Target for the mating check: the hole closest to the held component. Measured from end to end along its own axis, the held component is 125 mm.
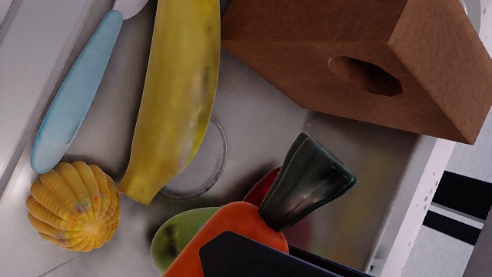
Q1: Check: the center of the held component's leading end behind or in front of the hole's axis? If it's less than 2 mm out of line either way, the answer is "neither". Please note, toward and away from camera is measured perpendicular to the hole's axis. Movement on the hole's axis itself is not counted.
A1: in front
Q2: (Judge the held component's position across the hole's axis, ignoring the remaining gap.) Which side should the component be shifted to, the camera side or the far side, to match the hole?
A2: The far side, 20 mm.
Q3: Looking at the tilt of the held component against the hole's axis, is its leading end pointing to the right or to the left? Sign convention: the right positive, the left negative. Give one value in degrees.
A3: 19
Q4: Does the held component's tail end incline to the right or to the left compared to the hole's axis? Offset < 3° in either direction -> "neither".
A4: left
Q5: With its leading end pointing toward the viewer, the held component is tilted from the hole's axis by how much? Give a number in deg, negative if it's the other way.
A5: 9
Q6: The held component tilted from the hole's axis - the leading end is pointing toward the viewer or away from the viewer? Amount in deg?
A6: 9° toward
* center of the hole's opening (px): x=363, y=77
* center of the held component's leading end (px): x=332, y=153
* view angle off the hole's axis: 70°
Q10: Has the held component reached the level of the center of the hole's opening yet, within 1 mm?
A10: no
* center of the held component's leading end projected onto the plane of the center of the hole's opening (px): x=378, y=59
